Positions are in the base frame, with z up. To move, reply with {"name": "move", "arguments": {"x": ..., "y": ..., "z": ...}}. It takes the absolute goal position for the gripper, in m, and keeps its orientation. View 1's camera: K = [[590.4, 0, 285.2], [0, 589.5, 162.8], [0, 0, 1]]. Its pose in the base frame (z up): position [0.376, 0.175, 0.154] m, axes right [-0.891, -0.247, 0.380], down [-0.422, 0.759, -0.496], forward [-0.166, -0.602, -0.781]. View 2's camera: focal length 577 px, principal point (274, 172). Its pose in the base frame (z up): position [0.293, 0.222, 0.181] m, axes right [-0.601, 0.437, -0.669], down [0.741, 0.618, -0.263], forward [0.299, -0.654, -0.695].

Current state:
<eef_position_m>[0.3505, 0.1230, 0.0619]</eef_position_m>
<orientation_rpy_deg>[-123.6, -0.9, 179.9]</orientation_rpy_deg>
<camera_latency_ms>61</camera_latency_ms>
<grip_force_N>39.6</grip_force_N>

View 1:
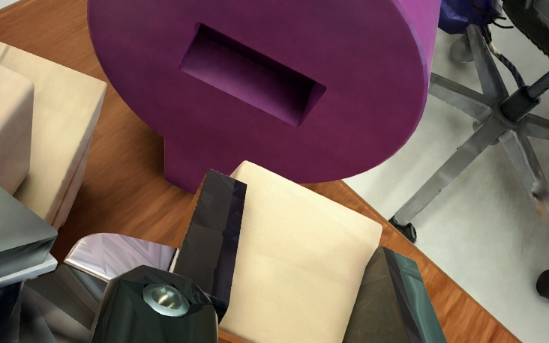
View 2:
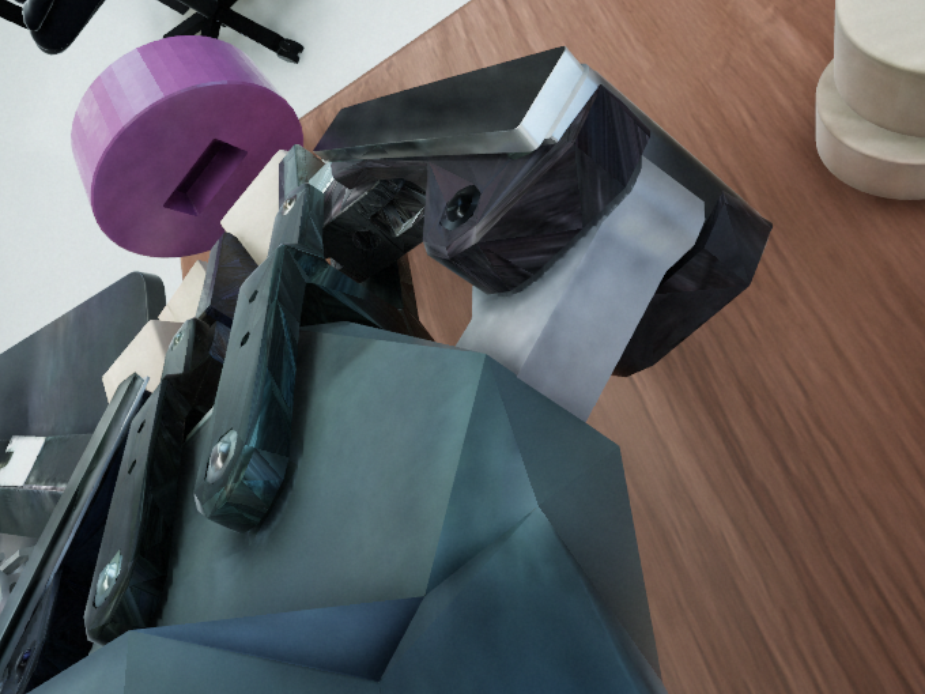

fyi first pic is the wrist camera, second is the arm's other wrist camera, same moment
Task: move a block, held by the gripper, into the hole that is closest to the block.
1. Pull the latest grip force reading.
39.6 N
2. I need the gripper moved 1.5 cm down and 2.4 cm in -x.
{"name": "move", "arguments": {"x": 0.3265, "y": 0.1230, "z": 0.0469}}
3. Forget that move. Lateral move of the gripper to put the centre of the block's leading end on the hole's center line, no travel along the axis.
{"name": "move", "arguments": {"x": 0.3688, "y": 0.1230, "z": 0.0574}}
